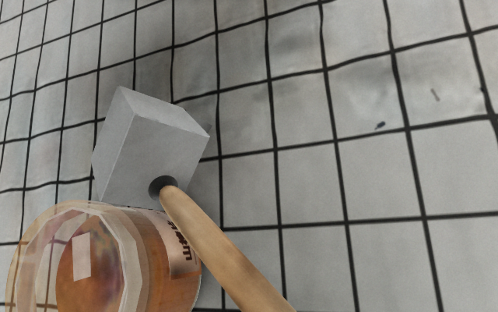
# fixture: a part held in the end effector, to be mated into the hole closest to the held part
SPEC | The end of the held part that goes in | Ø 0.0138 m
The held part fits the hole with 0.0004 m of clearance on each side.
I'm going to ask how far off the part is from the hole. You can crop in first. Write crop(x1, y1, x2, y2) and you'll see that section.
crop(110, 160, 230, 280)
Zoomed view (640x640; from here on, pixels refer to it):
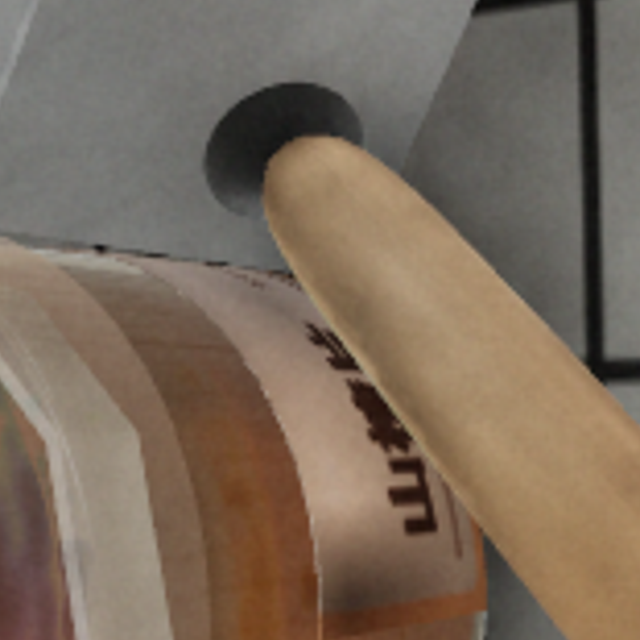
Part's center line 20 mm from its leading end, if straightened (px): [359, 287]
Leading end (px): [295, 162]
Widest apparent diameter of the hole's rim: 165 px
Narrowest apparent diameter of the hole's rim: 131 px
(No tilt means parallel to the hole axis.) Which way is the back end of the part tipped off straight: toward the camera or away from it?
The back end is tipped away from the camera.
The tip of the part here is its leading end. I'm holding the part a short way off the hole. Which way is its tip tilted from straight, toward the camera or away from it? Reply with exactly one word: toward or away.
toward
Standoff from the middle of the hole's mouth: 3.3 mm
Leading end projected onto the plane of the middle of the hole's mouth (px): [285, 144]
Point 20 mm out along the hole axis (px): [347, 273]
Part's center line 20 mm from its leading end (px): [418, 307]
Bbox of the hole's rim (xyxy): [204, 82, 362, 221]
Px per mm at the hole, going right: 11.2
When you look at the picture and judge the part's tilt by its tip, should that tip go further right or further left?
The tip should go further right.
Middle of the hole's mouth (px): [285, 152]
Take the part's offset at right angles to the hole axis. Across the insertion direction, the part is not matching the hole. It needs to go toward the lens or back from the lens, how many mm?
Back from the lens, 0.8 mm.
